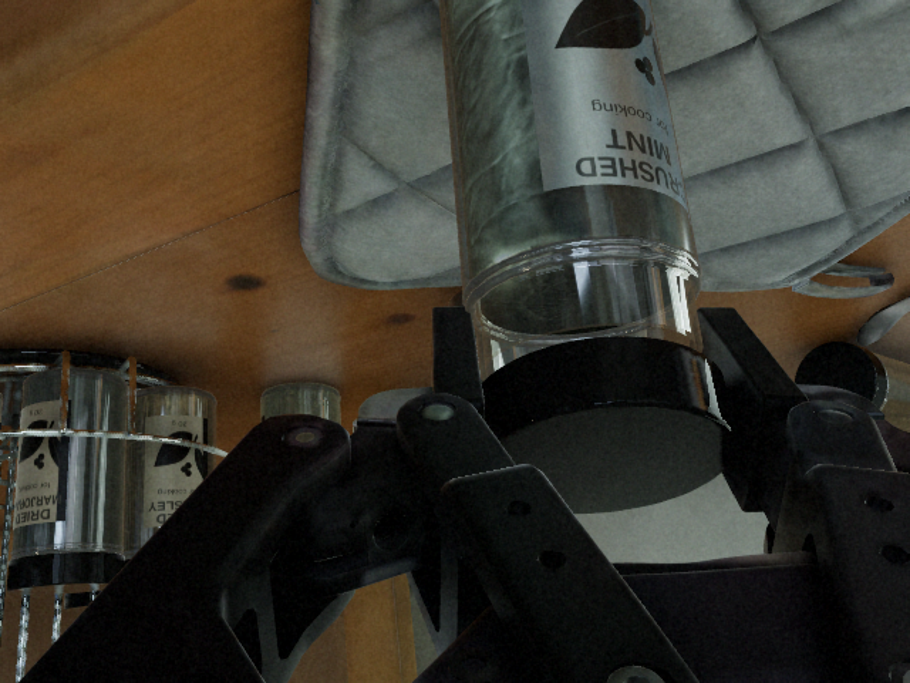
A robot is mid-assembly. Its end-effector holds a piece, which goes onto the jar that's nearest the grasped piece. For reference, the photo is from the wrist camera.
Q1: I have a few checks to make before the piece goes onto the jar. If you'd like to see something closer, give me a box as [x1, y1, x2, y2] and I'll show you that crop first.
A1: [430, 220, 790, 580]
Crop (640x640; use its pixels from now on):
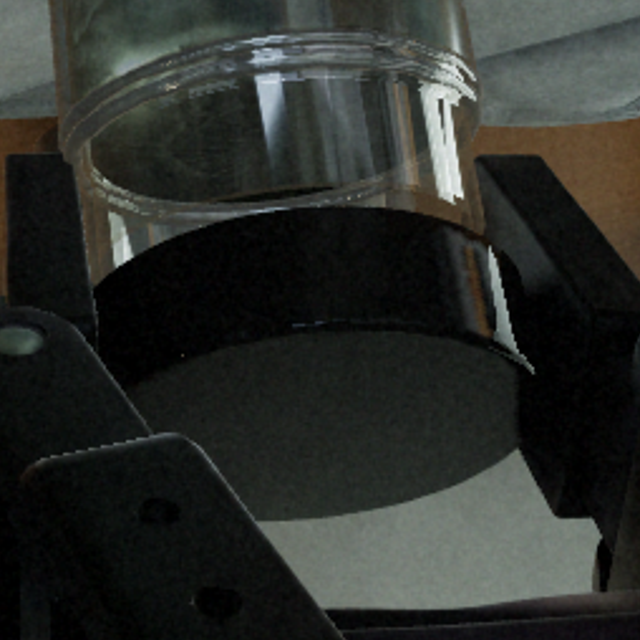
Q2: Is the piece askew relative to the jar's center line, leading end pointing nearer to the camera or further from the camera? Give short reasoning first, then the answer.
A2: If it were straight, the piece would be seen about 75° from end-on
It's seen about 62° from end-on
Its rear end leans 75 - 62 = 13° nearer to the camera, so its leading end points further from the camera
=> further
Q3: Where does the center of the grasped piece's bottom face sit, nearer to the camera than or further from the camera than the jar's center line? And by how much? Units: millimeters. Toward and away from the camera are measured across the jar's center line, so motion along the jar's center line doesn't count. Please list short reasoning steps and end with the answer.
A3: Leading end at (294, 325), jar at (283, 255)
Gap along the axis ≈ 7.2 mm
Pushed straight on, it lands at (285, 257)
Its miss has a component of 2.3 px further from the camera
Scale that way ≈ 2.97 px/mm
Offset = 2.3 / 2.97 = 0.8 mm
=> 0.8 mm further
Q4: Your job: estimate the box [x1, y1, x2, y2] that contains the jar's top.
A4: [86, 183, 486, 312]
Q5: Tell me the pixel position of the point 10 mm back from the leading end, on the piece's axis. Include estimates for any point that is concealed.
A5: (306, 415)
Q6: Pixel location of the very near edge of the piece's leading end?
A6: (278, 207)
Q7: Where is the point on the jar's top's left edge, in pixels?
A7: (88, 279)
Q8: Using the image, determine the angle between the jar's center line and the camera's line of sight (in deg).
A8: 72
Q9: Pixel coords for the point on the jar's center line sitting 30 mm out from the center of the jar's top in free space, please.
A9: (322, 553)
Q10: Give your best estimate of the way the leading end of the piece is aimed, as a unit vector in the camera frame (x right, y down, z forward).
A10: [-0.04, -0.84, 0.54]
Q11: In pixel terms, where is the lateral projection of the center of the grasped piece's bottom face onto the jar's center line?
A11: (292, 323)
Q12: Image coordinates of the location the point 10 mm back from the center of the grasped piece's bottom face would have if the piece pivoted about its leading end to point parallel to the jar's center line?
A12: (307, 422)
